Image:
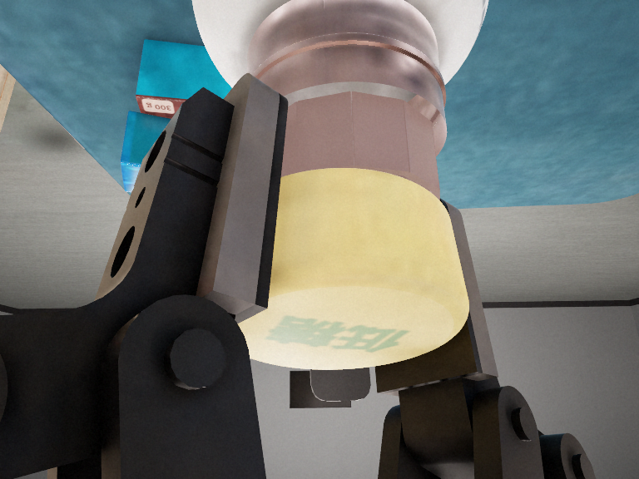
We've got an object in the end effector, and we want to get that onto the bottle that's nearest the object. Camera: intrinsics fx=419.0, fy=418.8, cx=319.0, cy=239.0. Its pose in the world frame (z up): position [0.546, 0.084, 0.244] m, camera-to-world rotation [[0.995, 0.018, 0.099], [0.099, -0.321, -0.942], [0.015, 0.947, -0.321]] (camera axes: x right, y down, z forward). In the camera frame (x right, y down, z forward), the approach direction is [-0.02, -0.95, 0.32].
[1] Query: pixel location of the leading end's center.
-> (334, 245)
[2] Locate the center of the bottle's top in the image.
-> (346, 210)
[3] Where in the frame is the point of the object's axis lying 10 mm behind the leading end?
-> (336, 295)
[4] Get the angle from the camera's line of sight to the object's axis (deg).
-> 58
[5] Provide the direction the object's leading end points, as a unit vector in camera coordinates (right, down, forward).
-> [-0.02, -0.84, 0.55]
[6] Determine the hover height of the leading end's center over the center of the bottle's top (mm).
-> 7.4
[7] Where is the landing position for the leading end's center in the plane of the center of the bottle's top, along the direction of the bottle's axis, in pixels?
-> (333, 207)
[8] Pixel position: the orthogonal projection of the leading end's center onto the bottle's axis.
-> (348, 247)
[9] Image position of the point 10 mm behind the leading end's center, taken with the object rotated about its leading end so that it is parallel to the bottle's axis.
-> (335, 300)
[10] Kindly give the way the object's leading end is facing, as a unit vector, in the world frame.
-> [0.02, -0.25, -0.97]
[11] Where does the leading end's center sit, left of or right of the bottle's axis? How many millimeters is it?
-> 2.5 mm left
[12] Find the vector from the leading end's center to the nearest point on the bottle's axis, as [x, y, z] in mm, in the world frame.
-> [2.8, -1.5, 0.0]
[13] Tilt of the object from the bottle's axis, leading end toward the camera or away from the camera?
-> away
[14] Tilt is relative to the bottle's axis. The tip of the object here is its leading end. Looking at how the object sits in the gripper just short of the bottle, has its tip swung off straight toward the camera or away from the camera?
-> Its tip has swung 14° away from the camera.
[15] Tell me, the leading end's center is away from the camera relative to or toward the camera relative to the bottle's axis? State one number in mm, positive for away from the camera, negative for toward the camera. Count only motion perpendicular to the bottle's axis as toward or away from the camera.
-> -1.9
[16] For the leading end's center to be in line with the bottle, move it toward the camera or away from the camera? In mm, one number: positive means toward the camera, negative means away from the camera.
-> -1.9
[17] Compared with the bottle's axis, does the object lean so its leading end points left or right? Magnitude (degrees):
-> 1° left
